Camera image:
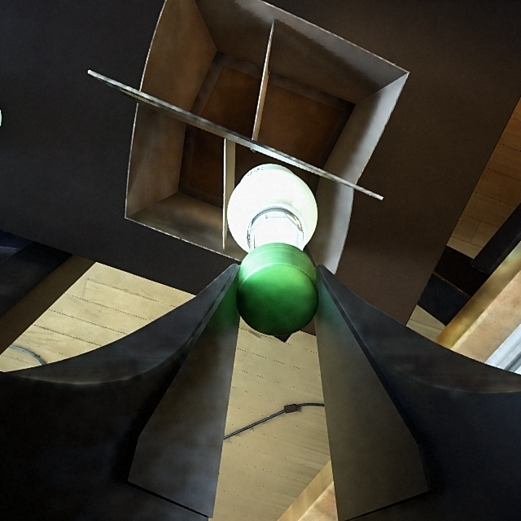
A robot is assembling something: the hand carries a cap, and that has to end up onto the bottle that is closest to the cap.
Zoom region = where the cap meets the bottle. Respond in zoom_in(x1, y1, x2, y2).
zoom_in(210, 210, 380, 380)
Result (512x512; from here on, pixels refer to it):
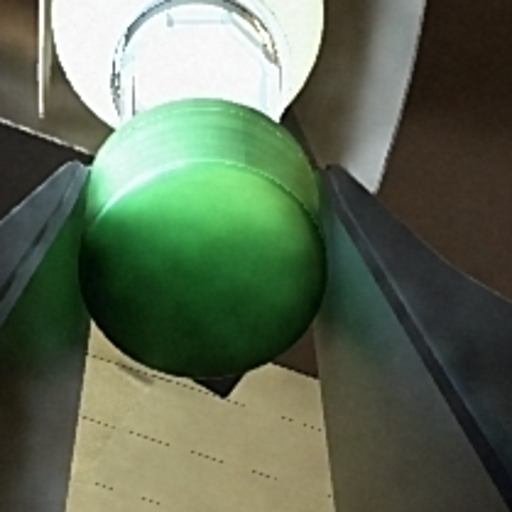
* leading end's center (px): [200, 204]
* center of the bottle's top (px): [199, 104]
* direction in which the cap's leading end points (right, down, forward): [0.02, -0.39, 0.92]
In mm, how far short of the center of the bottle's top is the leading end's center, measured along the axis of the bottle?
Hard to tell from nearly end-on: roughly 6 to 22 mm. A look from the side would settle it.
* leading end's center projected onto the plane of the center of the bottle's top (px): [197, 166]
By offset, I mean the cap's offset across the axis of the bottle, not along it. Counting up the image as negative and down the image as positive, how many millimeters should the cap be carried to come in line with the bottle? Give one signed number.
-7.9 mm
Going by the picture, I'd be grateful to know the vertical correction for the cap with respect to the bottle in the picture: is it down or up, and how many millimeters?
Up, 7.9 mm
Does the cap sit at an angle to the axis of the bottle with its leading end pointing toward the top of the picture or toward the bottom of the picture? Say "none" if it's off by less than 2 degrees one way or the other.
up
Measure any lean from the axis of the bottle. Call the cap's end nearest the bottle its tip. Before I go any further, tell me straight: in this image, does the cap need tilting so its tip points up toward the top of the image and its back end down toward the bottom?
No
